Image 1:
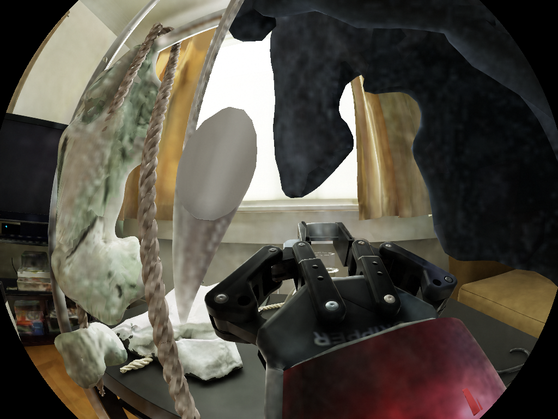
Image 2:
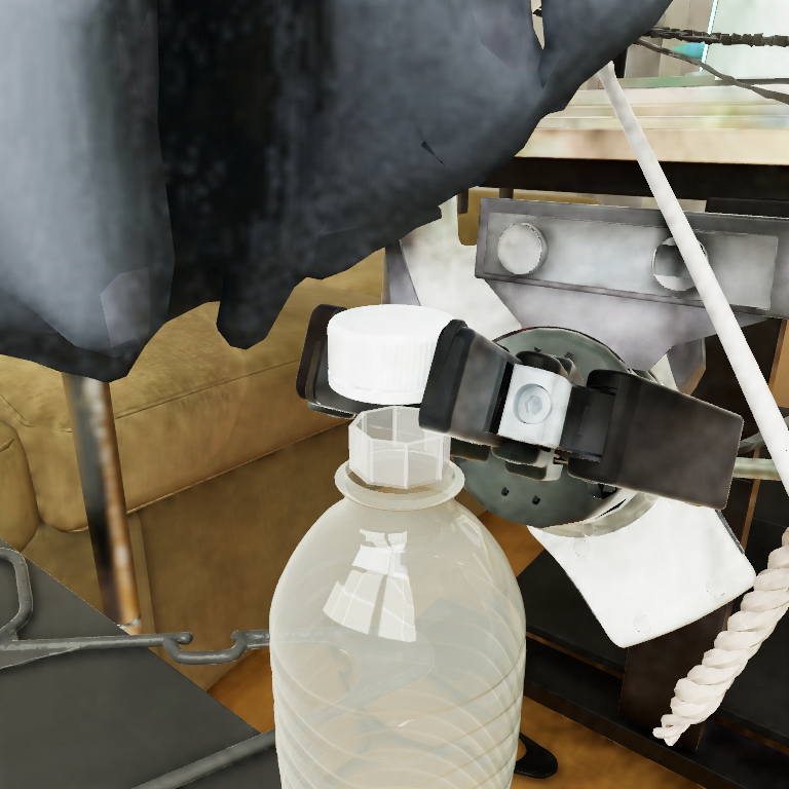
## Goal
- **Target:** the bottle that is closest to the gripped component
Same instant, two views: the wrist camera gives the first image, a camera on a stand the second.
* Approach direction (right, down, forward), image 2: [-0.01, 0.94, 0.35]
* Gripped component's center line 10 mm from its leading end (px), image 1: x=321, y=228
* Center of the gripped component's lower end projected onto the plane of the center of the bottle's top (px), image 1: x=321, y=253
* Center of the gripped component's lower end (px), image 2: x=394, y=380
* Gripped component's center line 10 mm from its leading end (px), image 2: x=394, y=337
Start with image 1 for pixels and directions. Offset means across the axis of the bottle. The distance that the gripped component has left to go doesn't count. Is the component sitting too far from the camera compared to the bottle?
Yes
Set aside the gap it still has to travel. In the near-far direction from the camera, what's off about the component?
It's too far from the camera.
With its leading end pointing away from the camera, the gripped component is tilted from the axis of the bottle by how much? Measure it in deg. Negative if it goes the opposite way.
-1
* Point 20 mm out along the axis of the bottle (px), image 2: x=401, y=339
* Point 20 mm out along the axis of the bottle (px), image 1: x=321, y=229
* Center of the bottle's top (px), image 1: x=320, y=253
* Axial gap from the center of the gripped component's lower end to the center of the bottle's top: 10.8 mm
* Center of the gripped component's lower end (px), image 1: x=321, y=240
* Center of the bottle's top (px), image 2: x=400, y=424
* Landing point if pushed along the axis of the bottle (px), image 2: x=393, y=426
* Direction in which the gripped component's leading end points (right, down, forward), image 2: [-0.01, 0.93, 0.36]
